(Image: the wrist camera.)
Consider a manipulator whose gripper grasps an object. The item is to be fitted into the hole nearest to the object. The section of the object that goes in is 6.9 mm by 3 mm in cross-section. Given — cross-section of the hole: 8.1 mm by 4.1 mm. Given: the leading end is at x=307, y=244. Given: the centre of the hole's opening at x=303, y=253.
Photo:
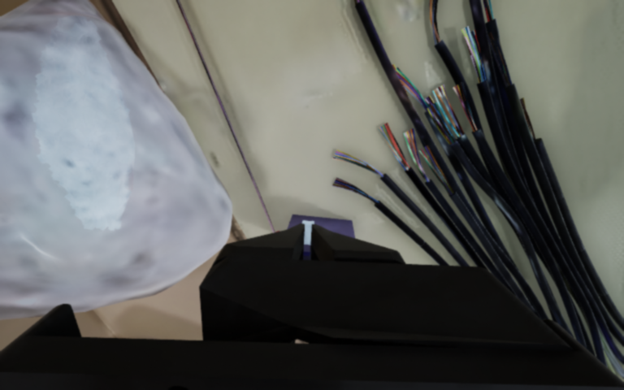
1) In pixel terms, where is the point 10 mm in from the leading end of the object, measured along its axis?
x=308, y=228

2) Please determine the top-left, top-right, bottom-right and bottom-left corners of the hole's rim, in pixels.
x=296, y=250, x=310, y=252, x=309, y=256, x=295, y=254

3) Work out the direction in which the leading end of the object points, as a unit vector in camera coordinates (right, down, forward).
[-0.08, 0.95, 0.32]

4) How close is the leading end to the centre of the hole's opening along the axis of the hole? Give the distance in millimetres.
7.1 mm

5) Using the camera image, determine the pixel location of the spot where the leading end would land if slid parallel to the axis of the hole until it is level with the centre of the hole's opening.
x=306, y=255

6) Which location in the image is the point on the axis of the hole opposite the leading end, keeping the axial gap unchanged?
x=304, y=242

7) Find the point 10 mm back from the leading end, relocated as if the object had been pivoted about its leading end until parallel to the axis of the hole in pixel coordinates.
x=308, y=228

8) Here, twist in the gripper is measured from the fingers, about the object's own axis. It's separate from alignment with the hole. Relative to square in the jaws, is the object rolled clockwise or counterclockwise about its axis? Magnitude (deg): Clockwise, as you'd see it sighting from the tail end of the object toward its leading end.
Unclear from this view: probably between 33 degrees clockwise and 3 degrees counterclockwise. A closer look or another angle would help.

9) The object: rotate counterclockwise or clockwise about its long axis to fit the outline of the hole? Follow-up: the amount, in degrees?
Unclear from this view: somewhere between 9 degrees clockwise and 27 degrees counterclockwise. I'd look again from closer, or from another side.

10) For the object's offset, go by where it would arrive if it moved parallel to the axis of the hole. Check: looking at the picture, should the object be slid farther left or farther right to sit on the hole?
Farther left

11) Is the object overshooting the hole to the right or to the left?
right
